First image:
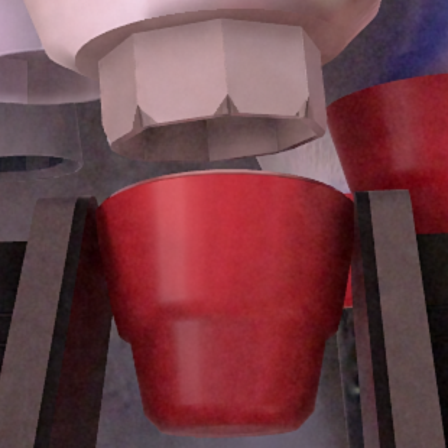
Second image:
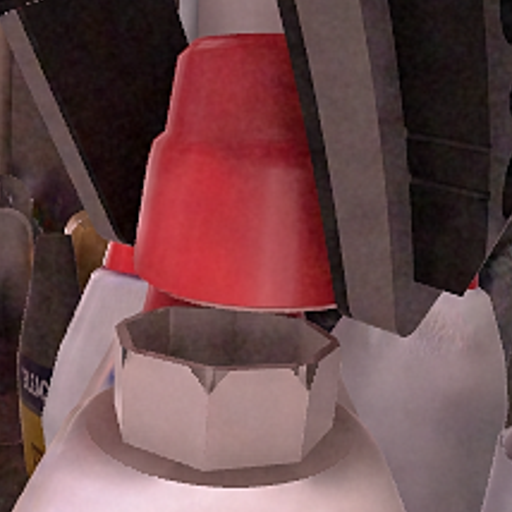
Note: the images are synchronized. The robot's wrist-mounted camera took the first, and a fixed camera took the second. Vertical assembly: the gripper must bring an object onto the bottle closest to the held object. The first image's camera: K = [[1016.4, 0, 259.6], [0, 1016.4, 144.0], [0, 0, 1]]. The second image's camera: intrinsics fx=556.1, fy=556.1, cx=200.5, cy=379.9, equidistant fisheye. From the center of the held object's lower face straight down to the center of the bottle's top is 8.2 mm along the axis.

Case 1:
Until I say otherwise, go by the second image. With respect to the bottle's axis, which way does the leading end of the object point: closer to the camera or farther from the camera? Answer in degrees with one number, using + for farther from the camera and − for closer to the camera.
10
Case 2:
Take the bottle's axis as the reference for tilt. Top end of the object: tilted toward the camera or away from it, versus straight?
Toward
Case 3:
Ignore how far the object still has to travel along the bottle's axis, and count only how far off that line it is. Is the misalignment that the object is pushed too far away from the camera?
Yes
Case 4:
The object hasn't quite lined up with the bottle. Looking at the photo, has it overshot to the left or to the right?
It has overshot to the right.
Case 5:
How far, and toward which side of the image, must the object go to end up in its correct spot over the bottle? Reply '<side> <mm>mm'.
left 5.0mm
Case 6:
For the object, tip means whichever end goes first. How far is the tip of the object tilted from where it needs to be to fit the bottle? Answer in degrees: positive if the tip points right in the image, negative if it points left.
+4°
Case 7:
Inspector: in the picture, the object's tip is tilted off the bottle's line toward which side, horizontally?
Right
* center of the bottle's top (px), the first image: (218, 140)
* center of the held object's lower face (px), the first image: (226, 212)
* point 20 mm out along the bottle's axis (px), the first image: (231, 297)
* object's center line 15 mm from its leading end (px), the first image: (228, 324)
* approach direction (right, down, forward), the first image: [-0.09, -0.97, 0.21]
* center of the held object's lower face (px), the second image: (269, 260)
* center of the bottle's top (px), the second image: (225, 331)
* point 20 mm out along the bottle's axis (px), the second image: (234, 166)
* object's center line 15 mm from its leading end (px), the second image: (270, 145)
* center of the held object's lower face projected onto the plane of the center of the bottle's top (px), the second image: (265, 321)
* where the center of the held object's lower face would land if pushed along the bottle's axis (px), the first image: (221, 152)
